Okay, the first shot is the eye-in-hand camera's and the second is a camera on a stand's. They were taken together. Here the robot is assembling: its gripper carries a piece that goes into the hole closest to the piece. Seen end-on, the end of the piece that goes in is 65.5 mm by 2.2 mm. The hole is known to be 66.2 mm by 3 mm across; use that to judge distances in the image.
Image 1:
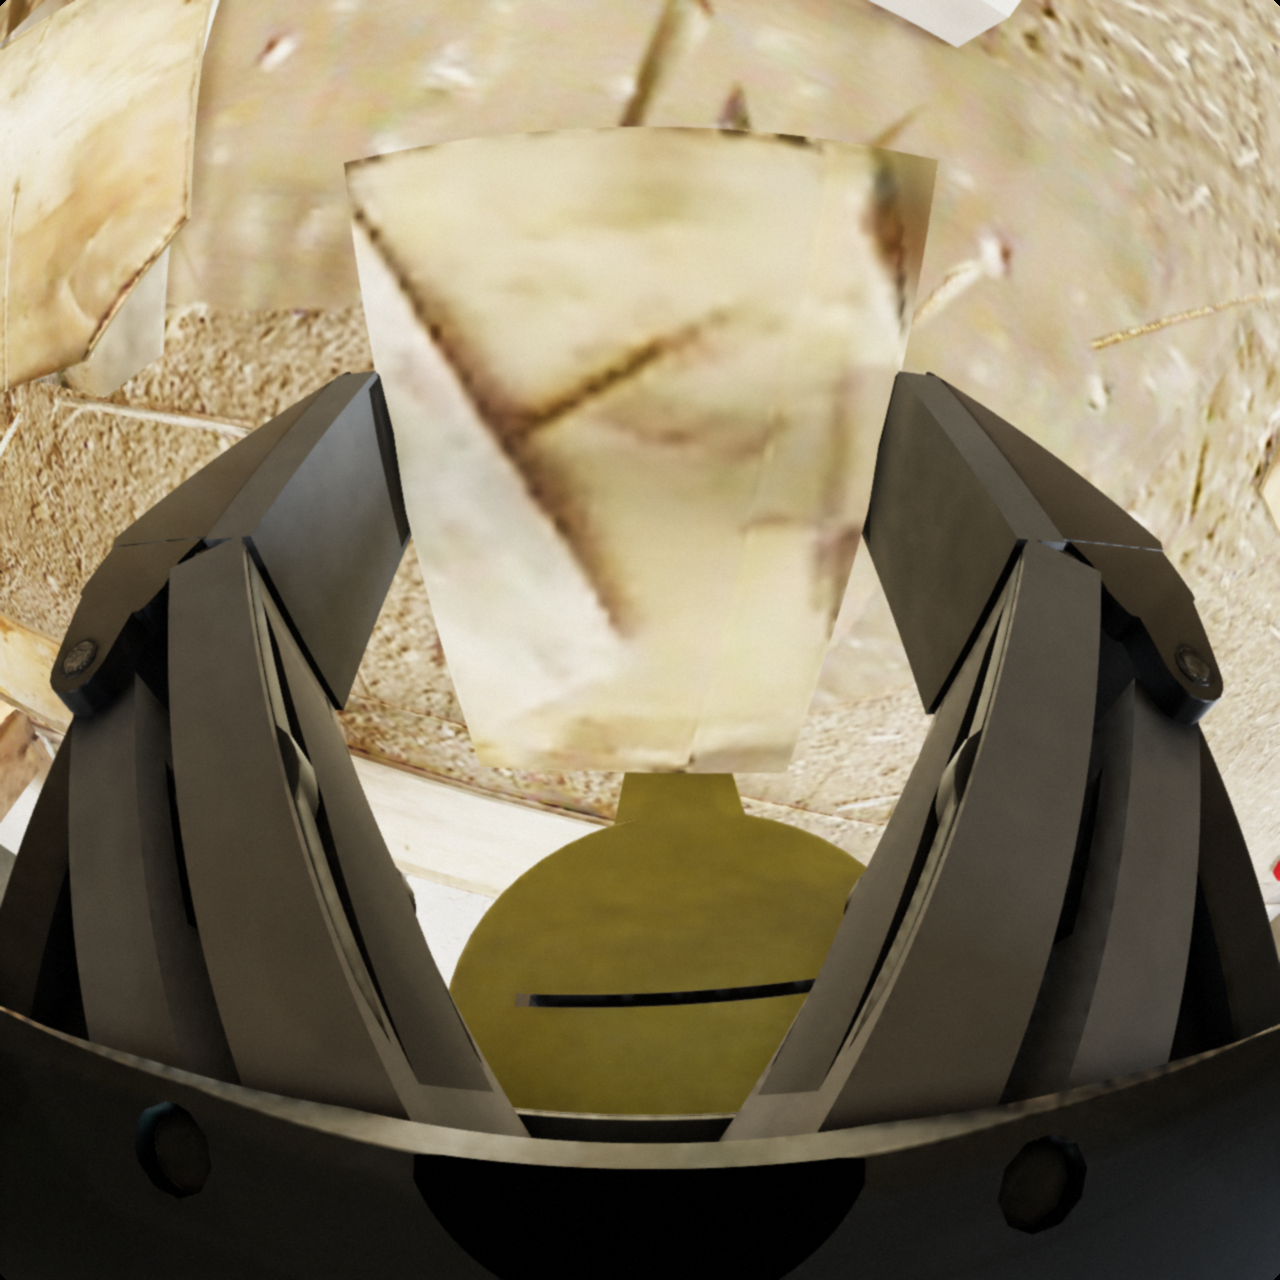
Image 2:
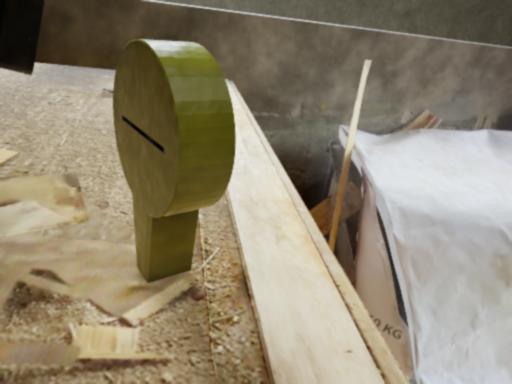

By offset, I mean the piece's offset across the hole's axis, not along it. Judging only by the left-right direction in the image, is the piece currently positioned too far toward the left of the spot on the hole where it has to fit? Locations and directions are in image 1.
Yes
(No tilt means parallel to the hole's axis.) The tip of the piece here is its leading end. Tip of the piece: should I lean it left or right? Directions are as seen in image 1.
Right.
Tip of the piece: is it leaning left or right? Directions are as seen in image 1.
Left.
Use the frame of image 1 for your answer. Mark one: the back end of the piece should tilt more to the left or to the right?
left
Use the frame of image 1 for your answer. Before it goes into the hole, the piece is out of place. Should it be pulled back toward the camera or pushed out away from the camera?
Pulled back
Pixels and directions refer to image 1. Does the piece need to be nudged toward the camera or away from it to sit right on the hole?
Toward it
